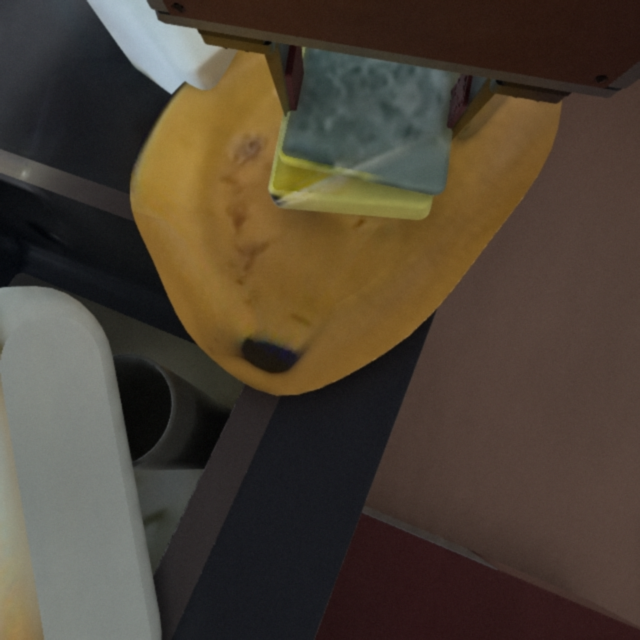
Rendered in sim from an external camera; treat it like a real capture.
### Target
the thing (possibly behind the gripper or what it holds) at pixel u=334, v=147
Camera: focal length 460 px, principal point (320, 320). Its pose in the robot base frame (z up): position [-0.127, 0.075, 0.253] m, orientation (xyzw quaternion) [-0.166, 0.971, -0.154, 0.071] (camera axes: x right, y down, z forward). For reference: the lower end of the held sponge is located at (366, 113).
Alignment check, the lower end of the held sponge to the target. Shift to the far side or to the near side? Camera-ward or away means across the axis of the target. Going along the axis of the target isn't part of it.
Near side
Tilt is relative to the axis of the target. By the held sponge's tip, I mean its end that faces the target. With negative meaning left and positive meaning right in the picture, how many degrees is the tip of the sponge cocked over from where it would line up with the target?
2°
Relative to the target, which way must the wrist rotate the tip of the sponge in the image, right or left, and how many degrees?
Left, 2 degrees
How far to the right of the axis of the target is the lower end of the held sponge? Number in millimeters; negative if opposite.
18
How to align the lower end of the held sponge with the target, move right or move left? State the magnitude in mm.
18 mm left
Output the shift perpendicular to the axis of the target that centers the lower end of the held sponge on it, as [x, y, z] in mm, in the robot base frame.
[12.9, 18.3, 0.0]
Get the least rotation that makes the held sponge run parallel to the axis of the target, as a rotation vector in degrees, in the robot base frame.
[7, 1, 0]
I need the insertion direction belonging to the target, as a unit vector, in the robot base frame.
[0.00, 0.00, -1.00]
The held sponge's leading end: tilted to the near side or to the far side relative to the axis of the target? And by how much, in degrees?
7° to the far side
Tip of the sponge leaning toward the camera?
No
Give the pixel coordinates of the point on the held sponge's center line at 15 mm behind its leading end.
(365, 95)
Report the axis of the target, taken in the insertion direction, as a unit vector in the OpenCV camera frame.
[0.09, 0.32, 0.94]
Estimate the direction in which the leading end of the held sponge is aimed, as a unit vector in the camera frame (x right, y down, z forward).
[0.12, 0.20, 0.97]
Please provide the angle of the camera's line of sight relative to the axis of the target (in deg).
40
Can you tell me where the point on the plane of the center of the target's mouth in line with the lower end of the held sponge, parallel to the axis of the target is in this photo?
(366, 127)
